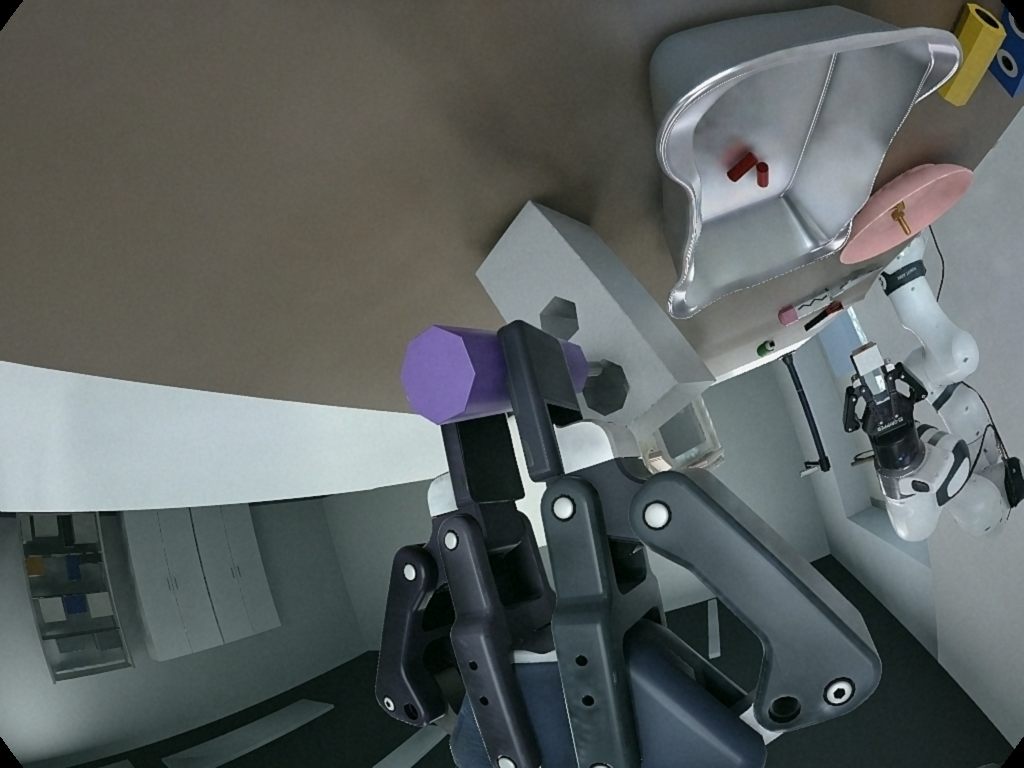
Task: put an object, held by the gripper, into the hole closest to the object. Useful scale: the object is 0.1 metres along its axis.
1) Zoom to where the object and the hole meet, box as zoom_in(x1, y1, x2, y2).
zoom_in(510, 290, 690, 470)
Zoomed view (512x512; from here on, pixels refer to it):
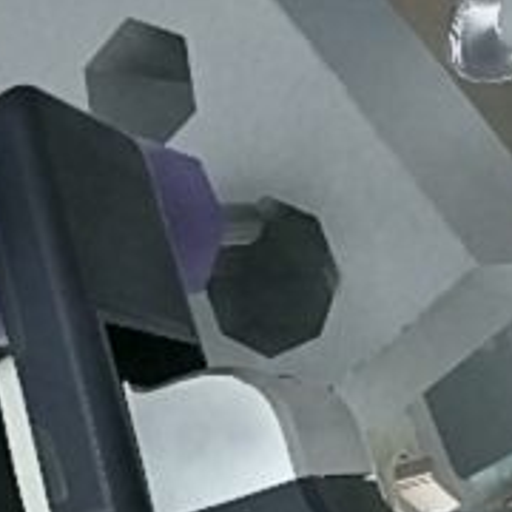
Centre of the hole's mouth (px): (268, 277)
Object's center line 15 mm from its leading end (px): (208, 224)
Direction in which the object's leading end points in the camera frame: [0.52, -0.05, 0.85]
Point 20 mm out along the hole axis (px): (192, 282)
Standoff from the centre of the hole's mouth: 3.4 mm
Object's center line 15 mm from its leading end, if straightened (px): (188, 223)
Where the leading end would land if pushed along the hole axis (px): (257, 223)
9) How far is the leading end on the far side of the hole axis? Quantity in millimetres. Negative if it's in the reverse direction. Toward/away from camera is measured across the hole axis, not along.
1.5
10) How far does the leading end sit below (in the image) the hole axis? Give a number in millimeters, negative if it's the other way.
-8.1
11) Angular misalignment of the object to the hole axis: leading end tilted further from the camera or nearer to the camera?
Further
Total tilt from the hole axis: 12°
